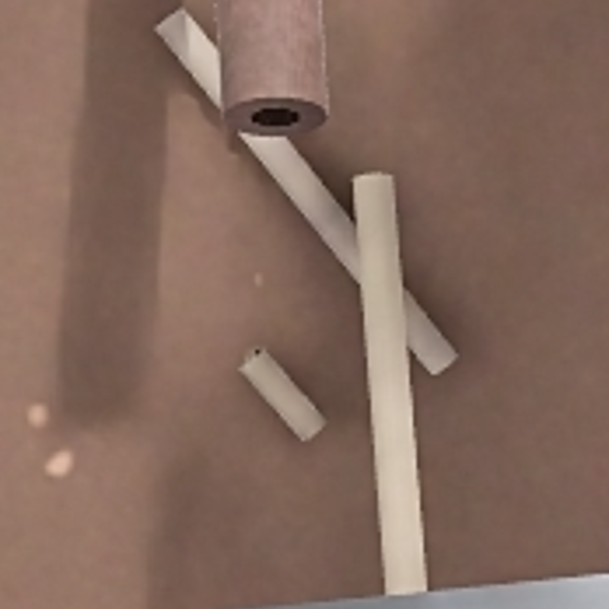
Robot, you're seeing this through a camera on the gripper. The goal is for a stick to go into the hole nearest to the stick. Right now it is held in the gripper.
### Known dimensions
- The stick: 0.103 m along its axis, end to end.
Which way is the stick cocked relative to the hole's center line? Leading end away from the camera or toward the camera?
toward
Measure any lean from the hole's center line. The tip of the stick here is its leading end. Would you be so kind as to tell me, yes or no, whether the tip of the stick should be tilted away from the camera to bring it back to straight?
Yes
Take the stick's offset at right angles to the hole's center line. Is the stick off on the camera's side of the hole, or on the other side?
the other side
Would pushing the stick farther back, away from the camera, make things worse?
Yes
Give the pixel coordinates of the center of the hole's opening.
(275, 117)
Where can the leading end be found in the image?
(373, 179)
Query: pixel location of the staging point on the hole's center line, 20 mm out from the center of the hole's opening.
(286, 300)
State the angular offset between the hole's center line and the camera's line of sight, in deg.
68 deg
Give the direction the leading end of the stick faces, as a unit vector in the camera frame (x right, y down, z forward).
[-0.09, -0.99, 0.11]
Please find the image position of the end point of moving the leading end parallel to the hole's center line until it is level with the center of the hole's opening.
(369, 125)
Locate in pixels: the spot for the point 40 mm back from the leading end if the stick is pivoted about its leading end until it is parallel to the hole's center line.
(399, 547)
